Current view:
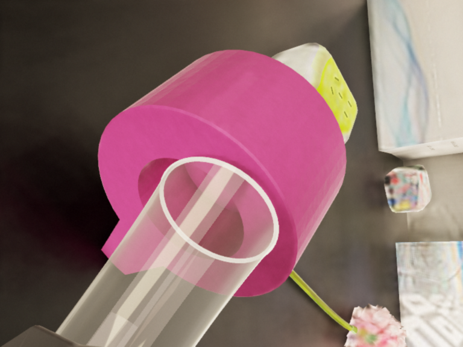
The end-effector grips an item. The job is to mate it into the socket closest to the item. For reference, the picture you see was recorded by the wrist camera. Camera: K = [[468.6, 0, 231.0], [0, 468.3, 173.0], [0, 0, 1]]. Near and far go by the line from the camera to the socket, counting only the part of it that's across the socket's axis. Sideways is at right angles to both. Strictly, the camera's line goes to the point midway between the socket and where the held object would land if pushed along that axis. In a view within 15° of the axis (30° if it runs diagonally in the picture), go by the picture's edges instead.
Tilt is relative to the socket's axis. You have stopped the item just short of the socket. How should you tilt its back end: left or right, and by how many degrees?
Left, 3°
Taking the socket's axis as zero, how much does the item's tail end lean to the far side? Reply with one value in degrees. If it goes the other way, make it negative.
-3
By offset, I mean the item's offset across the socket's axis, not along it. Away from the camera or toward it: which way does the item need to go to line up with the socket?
away
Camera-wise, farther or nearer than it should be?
Nearer
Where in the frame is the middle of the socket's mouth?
(188, 211)
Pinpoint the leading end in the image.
(217, 211)
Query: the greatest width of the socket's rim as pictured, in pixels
126
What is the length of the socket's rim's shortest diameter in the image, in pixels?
75
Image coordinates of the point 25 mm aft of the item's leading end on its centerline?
(183, 258)
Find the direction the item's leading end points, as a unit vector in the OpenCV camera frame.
[0.42, -0.55, 0.72]
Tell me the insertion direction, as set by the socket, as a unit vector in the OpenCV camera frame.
[0.49, -0.54, 0.68]
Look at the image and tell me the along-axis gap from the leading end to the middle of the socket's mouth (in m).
0.0076
